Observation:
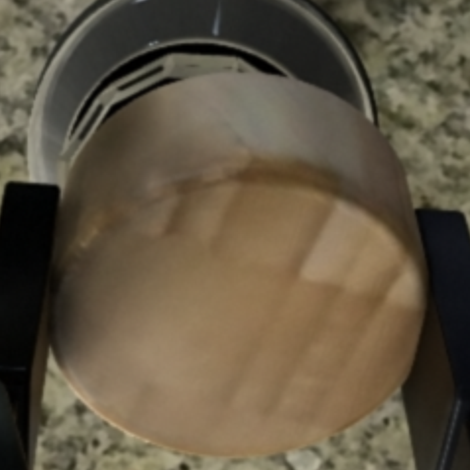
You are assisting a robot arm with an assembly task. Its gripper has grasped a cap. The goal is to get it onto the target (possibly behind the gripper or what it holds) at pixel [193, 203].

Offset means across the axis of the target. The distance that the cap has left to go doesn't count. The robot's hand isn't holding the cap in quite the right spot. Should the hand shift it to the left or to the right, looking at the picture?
It should shift it to the left.
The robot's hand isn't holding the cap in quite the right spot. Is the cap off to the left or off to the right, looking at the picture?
It's off to the right.
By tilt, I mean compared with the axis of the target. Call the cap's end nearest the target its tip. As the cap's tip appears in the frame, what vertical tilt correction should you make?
Tip tilted down
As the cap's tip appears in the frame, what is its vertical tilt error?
Tip tilted up
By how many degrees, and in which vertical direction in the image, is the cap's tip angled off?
25° up
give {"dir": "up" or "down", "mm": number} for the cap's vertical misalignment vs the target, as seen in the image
{"dir": "up", "mm": 0.7}
